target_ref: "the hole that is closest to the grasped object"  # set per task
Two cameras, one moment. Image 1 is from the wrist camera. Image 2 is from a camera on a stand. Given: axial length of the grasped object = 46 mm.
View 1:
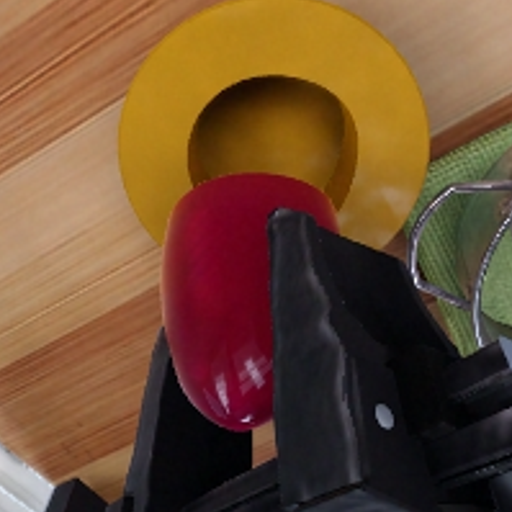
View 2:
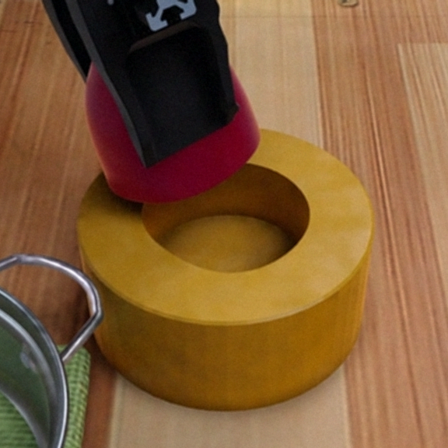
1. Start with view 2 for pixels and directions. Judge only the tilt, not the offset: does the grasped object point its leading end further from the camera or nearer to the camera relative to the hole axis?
nearer
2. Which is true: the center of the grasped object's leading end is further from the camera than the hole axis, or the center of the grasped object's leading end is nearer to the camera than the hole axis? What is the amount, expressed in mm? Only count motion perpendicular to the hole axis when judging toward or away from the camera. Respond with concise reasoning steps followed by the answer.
View 2: leading end at [184, 159], hole at [225, 213]
View 1: leading end at [254, 235], hole at [275, 164]
Let g be the gap along the axis, d the offset away from view 2's camera, and s the offset to the right in view 2
s ≈ -10.3 mm
In view 2 it looks 14.1 mm out along the axis: 0.75 g + 0.66 d + 0.02 s = 14.1
In view 1 it looks -6.9 mm across the axis (right is positive): -0.89 d - 0.46 s = -6.9
Solving: g = 7.6 mm, d = 13.1 mm
Final answer: 13.1 mm further
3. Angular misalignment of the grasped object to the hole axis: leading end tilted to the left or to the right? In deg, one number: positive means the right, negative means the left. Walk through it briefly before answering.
Leading end at [184, 159]
10 mm back along its center line: [170, 126]
If it were straight, that would be at [182, 128]
The difference has a component of 11.9 px to the left
At about 3.93 px/mm, that's 11.9 / 3.93 = 3.0 mm
Its tail end leans asin(3.0 / 10) = 17° that way, so its leading end points to the right
Final answer: 17
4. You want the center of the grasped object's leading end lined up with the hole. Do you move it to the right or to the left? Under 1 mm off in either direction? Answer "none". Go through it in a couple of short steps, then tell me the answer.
Leading end at [184, 159], hole at [225, 213]
Gap along the axis ≈ 7.5 mm
Pushed straight in, it lands at [185, 182]
Its miss has a component of 39.4 px to the left
Scale that way ≈ 3.81 px/mm
Offset = 39.4 / 3.81 = 10.3 mm
Final answer: right
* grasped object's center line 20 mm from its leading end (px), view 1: [256, 307]
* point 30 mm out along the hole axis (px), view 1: [281, 218]
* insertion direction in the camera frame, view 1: [-0.03, -0.40, 0.92]
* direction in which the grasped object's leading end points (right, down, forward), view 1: [-0.05, -0.69, 0.72]
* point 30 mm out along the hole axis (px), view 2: [224, 117]
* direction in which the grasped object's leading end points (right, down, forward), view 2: [0.31, 0.76, 0.57]
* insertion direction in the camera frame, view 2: [0.00, 0.69, 0.73]
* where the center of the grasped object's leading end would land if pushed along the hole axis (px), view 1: [255, 221]
